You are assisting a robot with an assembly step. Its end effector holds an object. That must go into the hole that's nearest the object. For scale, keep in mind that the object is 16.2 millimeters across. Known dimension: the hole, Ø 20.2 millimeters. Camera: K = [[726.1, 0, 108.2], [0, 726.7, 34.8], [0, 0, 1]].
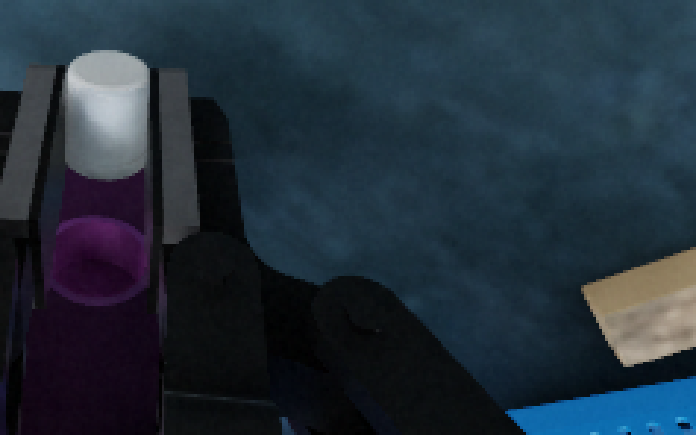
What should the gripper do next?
Move the object 2.5 mm nearer to the camera. Then push it straight in.
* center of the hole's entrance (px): (96, 257)
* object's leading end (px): (105, 153)
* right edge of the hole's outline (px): (146, 261)
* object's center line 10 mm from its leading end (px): (107, 109)
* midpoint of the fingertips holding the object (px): (105, 128)
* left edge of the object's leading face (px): (62, 150)
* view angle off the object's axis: 52 degrees
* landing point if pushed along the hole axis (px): (98, 248)
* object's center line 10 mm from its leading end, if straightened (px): (108, 110)
